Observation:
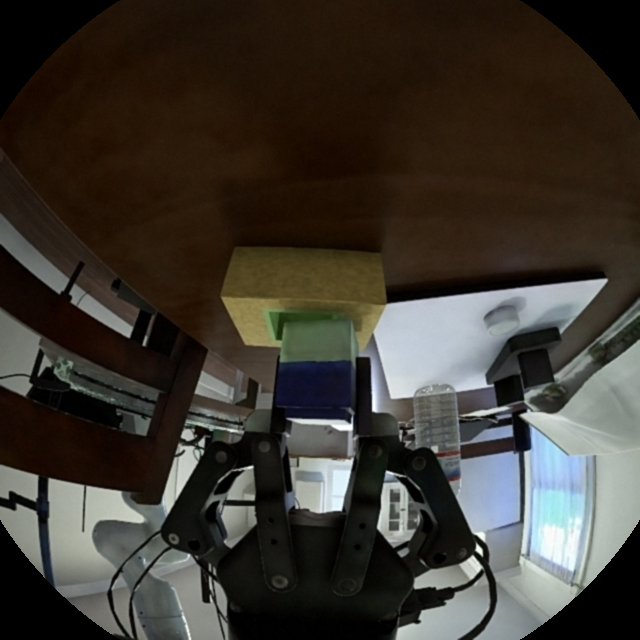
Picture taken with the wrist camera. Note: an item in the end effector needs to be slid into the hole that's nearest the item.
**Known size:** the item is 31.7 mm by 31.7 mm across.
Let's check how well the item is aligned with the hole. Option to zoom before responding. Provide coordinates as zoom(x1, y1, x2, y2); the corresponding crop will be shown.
zoom(230, 250, 430, 450)
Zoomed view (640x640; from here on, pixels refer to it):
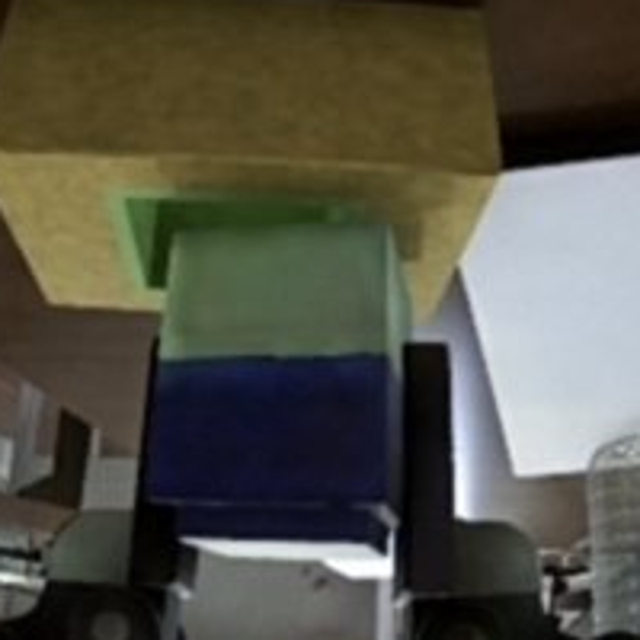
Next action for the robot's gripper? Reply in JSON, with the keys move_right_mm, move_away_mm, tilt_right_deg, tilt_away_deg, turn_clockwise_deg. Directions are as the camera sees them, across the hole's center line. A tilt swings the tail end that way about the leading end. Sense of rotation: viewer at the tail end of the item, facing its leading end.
{"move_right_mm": -10.8, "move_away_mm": 5.1, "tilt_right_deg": 1, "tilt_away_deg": -1, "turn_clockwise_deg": 16}
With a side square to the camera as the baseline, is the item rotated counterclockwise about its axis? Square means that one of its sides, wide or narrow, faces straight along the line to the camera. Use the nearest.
Yes
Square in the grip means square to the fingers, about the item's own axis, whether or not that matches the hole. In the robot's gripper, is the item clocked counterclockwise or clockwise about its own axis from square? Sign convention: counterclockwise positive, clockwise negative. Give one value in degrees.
+12
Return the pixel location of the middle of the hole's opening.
(235, 253)
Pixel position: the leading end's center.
(301, 270)
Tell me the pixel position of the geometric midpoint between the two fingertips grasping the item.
(302, 359)
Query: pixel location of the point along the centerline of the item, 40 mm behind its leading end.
(288, 525)
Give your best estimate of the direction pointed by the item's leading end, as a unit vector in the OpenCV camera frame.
[0.05, -0.89, 0.46]
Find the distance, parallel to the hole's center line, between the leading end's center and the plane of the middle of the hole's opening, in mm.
5.0 mm
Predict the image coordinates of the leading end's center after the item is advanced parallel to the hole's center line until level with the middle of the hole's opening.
(302, 242)
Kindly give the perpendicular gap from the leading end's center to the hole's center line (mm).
12.0 mm
